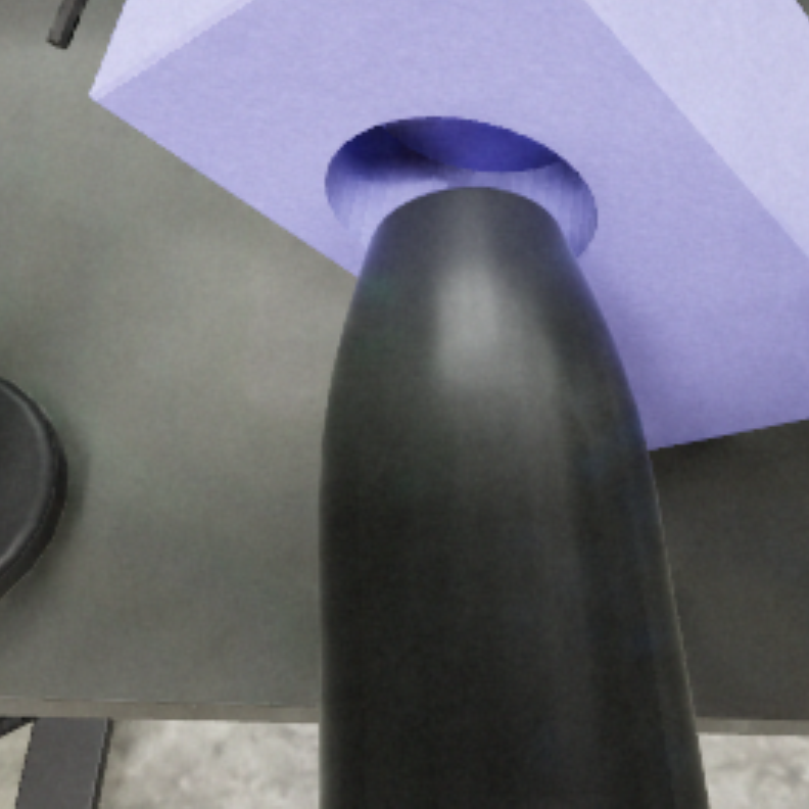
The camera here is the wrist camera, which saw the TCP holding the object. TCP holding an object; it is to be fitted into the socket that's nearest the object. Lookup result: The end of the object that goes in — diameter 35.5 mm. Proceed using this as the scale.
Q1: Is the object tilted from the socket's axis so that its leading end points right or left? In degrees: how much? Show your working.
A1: Leading end at (465, 237)
50 mm back along its center line: (498, 612)
If it were straight, that would be at (404, 612)
The difference has a component of 92.4 px right
At about 9.1 px/mm, that's 92.4 / 9.1 = 10.2 mm
Its back end leans asin(10.2 / 50) = 12° that way, so its leading end points left
Answer: Left, 12°

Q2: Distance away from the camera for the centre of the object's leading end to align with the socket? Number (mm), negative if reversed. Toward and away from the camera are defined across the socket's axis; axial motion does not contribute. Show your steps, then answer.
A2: Leading end at (465, 237), socket at (461, 209)
Gap along the axis ≈ 7.9 mm
Pushed straight in, it lands at (473, 189)
Its miss has a component of 21.9 px toward the camera
Scale that way ≈ 4.33 px/mm
Offset = 21.9 / 4.33 = 5.1 mm
Answer: 5.1

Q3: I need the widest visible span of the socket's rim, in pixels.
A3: 276 px

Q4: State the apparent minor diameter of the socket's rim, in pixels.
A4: 161 px

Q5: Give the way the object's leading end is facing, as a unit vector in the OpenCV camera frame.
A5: [-0.11, -0.88, 0.46]

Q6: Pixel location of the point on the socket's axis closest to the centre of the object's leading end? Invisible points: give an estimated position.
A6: (453, 256)
